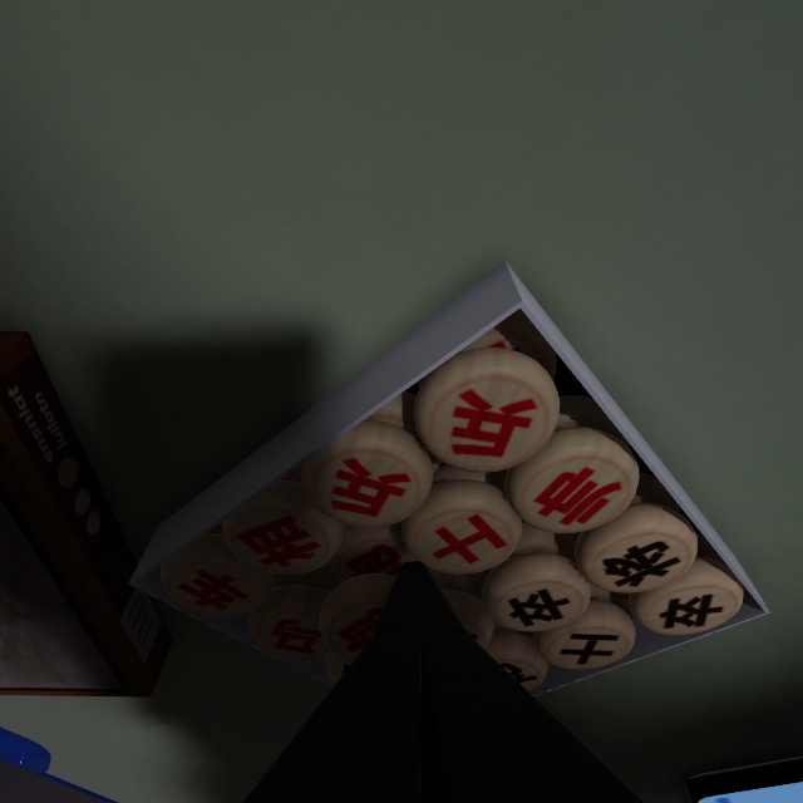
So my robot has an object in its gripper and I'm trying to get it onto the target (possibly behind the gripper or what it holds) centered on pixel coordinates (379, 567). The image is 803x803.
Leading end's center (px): (376, 608)
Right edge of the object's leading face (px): (427, 610)
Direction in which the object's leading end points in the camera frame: [-0.01, -0.43, 0.90]
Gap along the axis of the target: 8.8 mm
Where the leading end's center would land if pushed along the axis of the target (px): (378, 577)
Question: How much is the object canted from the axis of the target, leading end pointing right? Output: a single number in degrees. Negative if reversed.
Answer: 0
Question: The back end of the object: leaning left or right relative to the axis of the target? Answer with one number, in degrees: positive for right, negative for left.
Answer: 0
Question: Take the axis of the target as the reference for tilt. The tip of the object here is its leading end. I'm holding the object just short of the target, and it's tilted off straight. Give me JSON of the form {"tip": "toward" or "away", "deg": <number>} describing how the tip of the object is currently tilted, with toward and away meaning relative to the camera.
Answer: {"tip": "away", "deg": 11}
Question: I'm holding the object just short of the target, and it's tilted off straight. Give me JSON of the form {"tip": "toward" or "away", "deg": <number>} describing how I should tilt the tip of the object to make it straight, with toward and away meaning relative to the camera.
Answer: {"tip": "toward", "deg": 11}
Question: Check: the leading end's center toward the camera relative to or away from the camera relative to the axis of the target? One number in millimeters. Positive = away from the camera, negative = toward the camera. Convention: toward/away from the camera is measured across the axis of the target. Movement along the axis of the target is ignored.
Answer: 4.2
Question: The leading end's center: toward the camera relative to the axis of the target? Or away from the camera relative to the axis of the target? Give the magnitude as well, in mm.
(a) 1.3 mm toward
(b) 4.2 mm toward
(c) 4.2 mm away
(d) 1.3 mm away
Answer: c
